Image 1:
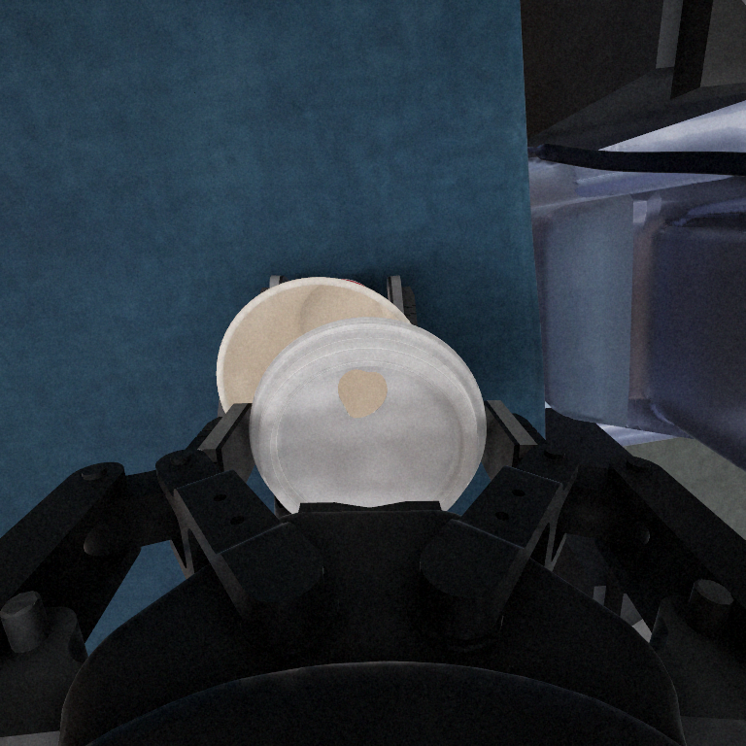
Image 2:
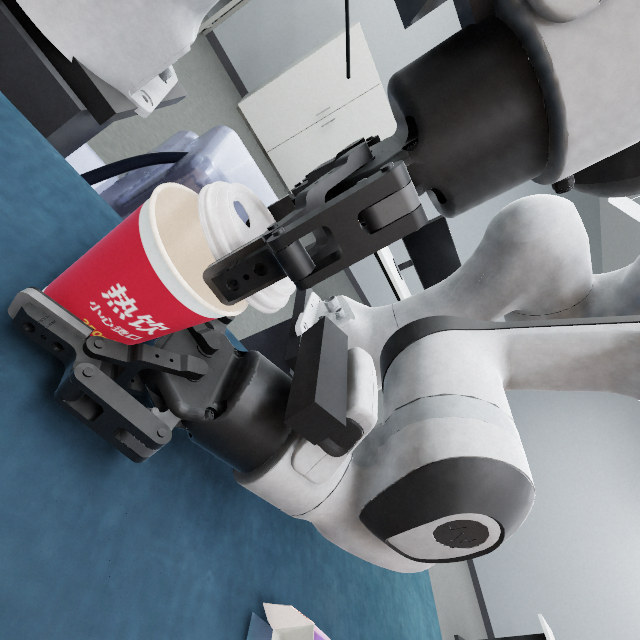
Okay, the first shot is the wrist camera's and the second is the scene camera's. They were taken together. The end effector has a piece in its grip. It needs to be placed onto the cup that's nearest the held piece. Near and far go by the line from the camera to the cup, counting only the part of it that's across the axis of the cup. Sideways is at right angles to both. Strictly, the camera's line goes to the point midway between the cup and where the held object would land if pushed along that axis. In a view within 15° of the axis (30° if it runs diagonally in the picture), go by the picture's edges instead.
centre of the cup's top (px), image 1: x=323, y=386
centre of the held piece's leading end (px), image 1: x=368, y=431
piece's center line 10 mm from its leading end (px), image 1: x=368, y=446
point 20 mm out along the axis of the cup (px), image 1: x=316, y=409
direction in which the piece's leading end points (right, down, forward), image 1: [-0.02, -0.34, 0.94]
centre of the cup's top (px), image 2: x=209, y=249
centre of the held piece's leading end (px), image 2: x=246, y=250
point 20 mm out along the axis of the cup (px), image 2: x=238, y=233
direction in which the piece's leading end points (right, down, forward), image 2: [-0.88, 0.37, 0.29]
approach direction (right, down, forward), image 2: [-0.88, 0.37, 0.30]
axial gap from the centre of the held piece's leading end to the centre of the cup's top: 11.1 mm
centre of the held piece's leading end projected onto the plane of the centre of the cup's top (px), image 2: x=231, y=257
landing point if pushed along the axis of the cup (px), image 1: x=368, y=417
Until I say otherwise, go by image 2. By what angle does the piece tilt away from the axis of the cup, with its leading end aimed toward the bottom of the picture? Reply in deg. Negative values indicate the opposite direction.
0
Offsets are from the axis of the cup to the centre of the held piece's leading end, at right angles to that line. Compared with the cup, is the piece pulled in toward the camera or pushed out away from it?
Pushed out
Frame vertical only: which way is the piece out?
Toward the bottom
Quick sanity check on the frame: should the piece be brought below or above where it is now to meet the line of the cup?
Above
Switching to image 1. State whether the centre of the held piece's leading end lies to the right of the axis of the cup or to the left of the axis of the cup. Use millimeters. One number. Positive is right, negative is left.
18.5
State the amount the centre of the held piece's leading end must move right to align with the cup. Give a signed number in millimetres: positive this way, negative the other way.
-18.5
